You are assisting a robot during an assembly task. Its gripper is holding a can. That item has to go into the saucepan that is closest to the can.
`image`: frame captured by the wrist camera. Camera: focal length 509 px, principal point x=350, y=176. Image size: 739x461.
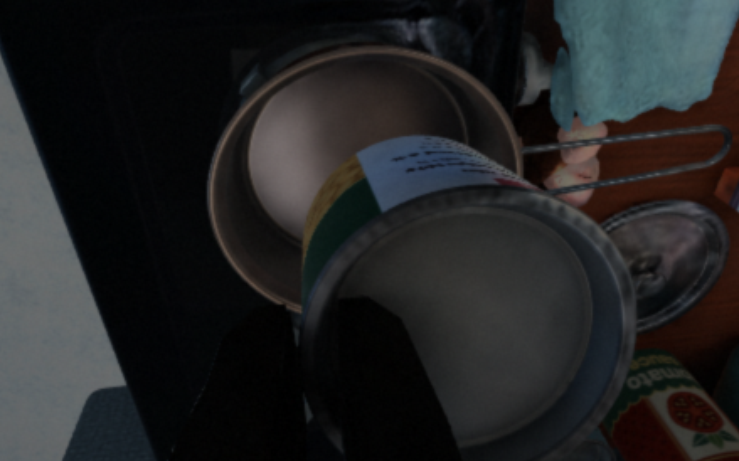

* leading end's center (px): x=414, y=243
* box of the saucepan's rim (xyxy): [218, 56, 511, 312]
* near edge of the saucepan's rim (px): x=323, y=64
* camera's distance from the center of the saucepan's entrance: 15.7 cm
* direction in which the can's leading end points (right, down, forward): [-0.08, -0.25, 0.96]
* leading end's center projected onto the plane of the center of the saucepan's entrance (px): x=406, y=221

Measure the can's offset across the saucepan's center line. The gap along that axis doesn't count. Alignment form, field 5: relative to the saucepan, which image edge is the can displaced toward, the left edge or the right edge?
Right edge

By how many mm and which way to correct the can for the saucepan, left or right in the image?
9.4 mm left

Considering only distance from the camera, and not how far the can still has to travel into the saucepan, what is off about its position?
It is too far from the camera

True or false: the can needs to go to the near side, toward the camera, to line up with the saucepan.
True

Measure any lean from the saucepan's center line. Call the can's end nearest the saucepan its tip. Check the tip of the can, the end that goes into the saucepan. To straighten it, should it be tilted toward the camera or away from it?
Toward the camera
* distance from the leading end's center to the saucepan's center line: 14.5 mm
